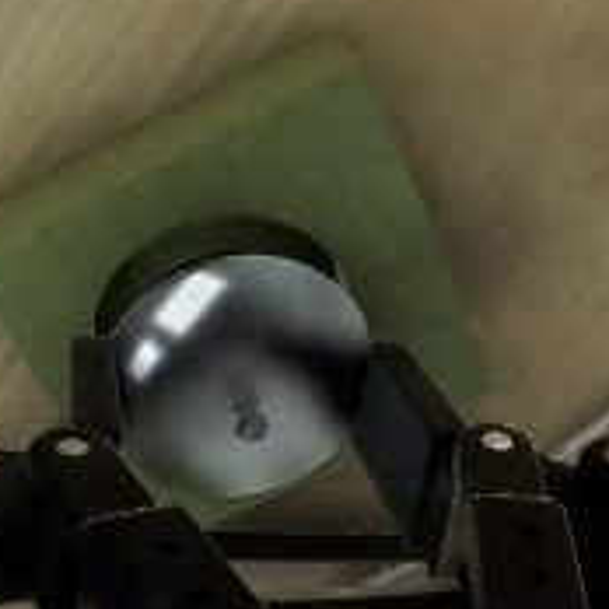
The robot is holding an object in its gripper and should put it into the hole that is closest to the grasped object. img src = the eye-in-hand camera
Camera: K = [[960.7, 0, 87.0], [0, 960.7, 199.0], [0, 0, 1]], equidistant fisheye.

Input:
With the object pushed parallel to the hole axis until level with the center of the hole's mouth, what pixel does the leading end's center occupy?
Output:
(219, 317)
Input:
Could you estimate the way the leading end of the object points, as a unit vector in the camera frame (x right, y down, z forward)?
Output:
[-0.02, -0.34, 0.94]
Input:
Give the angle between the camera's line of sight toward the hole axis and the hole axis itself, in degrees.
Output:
31
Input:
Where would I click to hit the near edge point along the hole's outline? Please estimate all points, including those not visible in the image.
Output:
(192, 219)
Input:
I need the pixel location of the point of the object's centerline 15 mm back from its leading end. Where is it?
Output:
(245, 406)
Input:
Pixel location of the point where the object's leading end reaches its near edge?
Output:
(202, 255)
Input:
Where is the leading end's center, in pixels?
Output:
(232, 363)
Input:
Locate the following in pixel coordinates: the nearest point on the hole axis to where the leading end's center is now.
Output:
(237, 384)
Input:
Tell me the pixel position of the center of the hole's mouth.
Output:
(224, 337)
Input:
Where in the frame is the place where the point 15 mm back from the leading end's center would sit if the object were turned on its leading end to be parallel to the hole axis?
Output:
(244, 408)
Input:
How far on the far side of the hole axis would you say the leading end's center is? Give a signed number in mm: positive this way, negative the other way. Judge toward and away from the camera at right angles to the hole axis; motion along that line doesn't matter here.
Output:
-4.8
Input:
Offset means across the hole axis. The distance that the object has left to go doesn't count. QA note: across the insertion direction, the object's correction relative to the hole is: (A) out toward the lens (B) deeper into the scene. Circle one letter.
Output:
B
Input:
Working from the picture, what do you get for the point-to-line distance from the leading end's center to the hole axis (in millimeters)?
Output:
4.8
